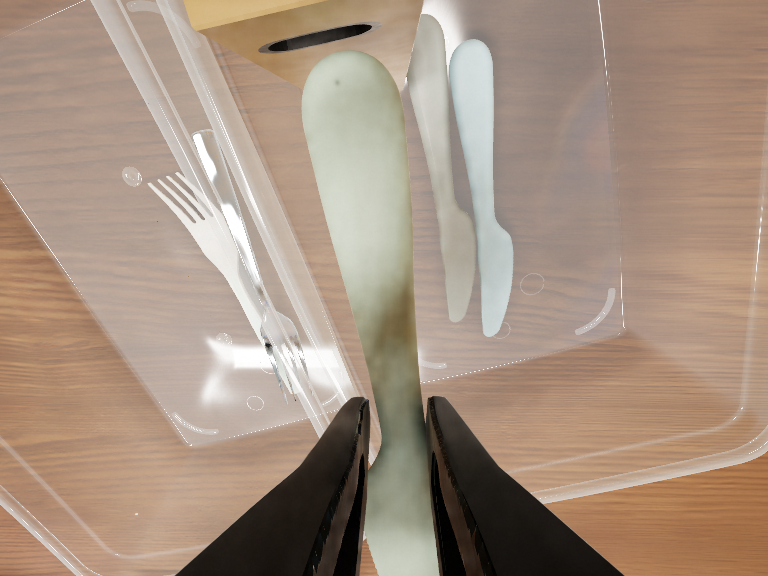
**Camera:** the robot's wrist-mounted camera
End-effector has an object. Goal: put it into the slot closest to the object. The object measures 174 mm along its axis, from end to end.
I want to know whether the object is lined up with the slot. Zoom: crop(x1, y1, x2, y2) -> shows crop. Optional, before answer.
crop(90, 0, 550, 460)
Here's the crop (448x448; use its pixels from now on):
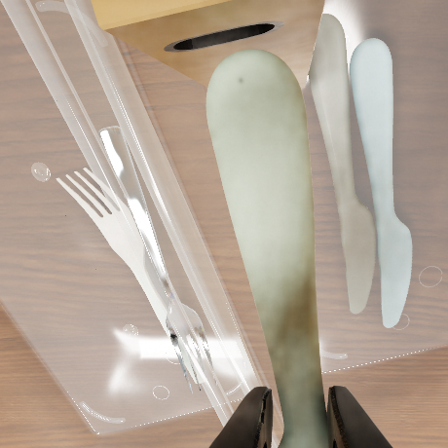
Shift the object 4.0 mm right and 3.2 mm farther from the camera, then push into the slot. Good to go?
Not yet. That move goes the wrong way. Tilt the object's back end 11 degrees farther from the camera, pivoting on its leading end. Shift the object 4.0 mm left and 3.2 mm farther from the camera. Then guide it straight in.
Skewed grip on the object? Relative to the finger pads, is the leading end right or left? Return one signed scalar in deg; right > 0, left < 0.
-8
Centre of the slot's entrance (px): (223, 37)
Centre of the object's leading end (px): (245, 51)
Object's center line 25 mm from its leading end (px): (264, 168)
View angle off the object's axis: 67 degrees
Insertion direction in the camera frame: [-0.18, -0.91, -0.38]
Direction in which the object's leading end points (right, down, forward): [-0.16, -0.97, -0.19]
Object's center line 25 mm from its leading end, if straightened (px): (267, 168)
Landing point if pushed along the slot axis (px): (240, 29)
